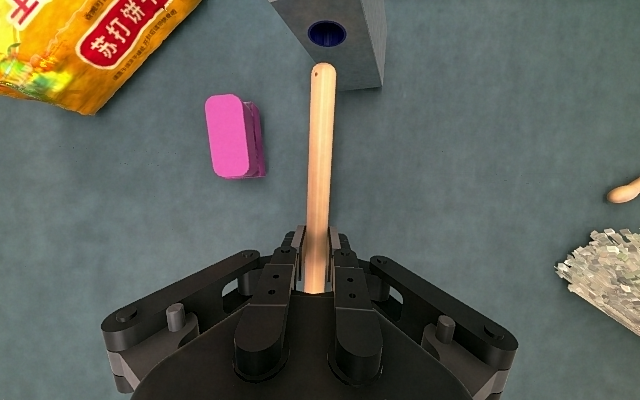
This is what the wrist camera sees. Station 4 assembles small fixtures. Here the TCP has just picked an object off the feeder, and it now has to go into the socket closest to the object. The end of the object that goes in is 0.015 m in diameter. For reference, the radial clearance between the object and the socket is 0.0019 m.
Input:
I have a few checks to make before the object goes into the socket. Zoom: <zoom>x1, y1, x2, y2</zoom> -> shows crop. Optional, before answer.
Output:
<zoom>230, 0, 390, 160</zoom>
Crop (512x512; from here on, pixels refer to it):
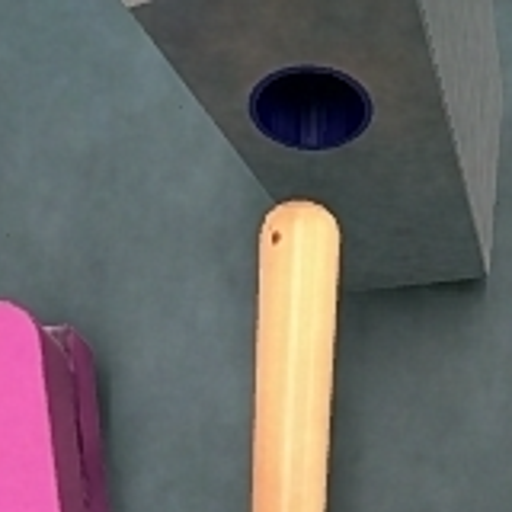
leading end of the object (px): (301, 206)
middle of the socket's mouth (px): (310, 111)
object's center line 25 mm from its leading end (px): (295, 348)
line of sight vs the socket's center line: 58°
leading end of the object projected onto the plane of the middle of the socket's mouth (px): (304, 143)
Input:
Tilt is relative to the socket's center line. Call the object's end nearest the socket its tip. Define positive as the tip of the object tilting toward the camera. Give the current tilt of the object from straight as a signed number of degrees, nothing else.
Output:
7
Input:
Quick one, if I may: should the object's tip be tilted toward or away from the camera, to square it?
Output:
Away
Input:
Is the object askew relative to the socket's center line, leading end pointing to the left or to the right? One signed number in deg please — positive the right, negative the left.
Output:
0
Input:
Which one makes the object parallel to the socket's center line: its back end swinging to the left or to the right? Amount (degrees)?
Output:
0°
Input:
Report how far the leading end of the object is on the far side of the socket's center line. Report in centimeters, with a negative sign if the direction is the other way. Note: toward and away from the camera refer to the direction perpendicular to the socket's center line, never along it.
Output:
0.9
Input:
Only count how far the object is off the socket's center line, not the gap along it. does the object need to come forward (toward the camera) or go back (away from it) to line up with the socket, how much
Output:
forward, 9 mm
